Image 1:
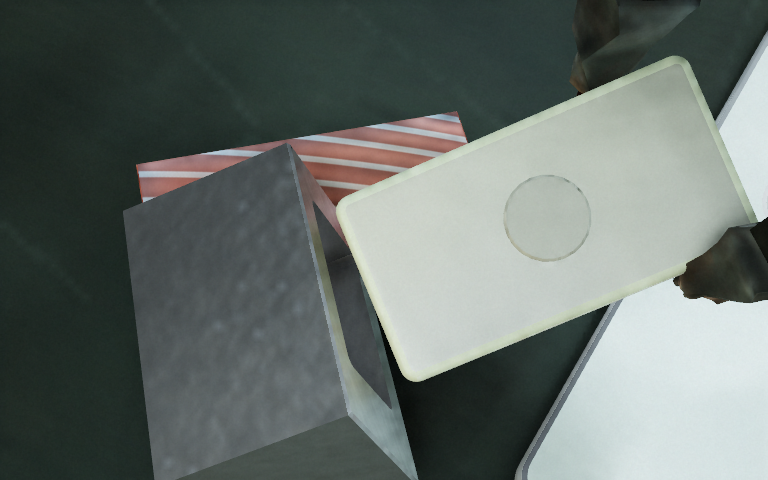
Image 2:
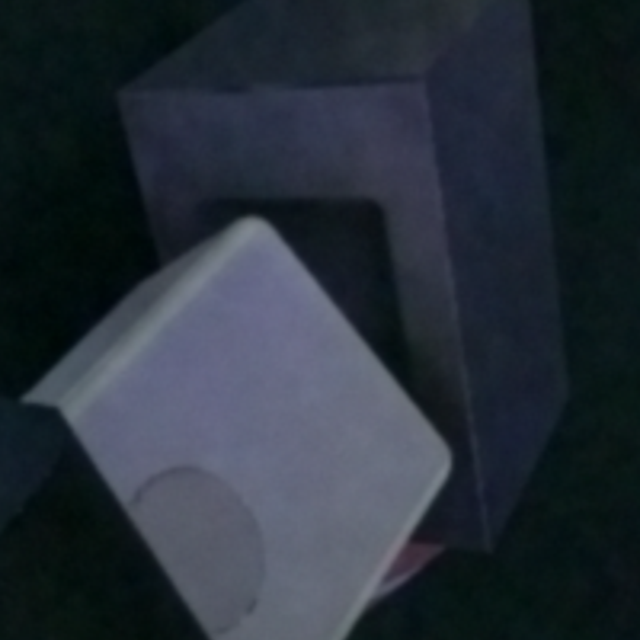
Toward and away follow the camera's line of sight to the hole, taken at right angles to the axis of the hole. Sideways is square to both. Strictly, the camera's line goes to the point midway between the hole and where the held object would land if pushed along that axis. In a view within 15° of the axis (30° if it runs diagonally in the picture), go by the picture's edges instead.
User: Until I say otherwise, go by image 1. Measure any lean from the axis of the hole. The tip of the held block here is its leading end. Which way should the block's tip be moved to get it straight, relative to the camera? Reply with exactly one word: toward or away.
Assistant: away
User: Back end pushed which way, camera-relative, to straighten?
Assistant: Toward the camera.
